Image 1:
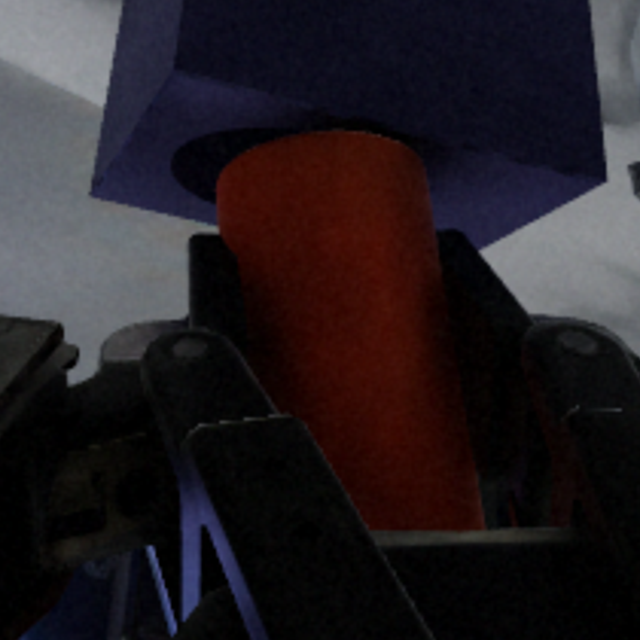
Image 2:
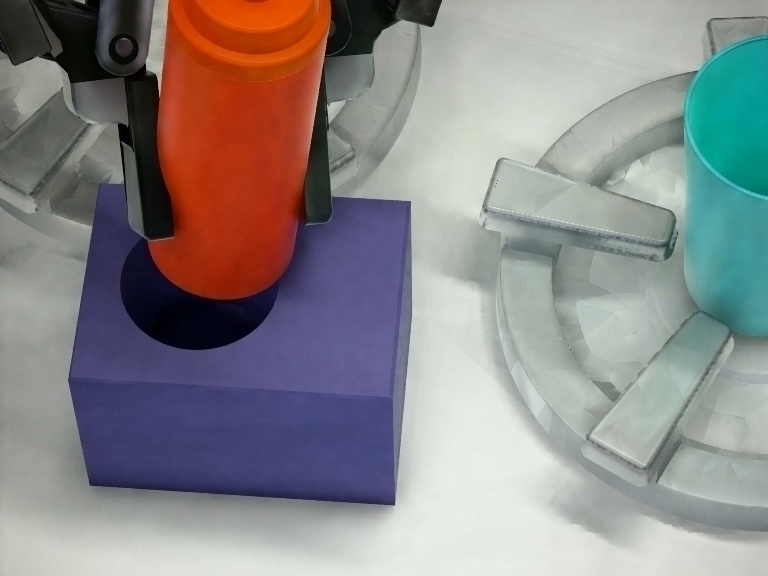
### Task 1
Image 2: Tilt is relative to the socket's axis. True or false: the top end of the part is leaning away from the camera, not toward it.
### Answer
True
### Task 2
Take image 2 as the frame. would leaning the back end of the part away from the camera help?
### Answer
no
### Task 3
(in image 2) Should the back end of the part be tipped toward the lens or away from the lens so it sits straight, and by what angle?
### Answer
Toward the lens, 2°
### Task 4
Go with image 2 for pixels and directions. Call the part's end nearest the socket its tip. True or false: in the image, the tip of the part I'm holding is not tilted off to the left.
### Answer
False
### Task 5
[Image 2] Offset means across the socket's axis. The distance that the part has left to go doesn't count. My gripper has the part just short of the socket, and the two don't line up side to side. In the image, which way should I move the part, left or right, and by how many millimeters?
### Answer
Left, 5.9 mm
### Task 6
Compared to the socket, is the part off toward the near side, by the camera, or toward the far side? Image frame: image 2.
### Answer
Toward the far side, 8.6 mm.
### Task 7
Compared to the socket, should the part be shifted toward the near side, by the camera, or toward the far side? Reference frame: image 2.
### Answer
Toward the near side, 8.6 mm.
